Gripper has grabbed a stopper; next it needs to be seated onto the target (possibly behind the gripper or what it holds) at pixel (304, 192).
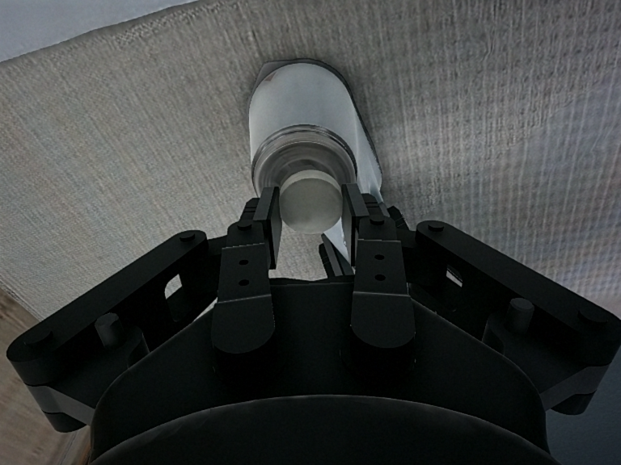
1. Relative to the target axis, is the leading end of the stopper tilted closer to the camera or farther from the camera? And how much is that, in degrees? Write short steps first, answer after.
Leading end at (310, 199)
10 mm back along its center line: (311, 209)
If it were straight, that would be at (311, 210)
The difference has a component of 1.1 px closer to the camera
At about 1.82 px/mm, that's 1.1 / 1.82 = 0.6 mm
Its tail end leans asin(0.6 / 10) = 3° that way, so its leading end points farther from the camera
Answer: 3 degrees farther
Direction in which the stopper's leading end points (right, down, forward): [-0.02, -0.56, 0.83]
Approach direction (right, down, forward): [-0.03, -0.61, 0.79]
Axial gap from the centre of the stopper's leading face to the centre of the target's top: 7.2 mm
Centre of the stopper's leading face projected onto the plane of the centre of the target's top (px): (310, 191)
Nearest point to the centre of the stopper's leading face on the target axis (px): (305, 200)
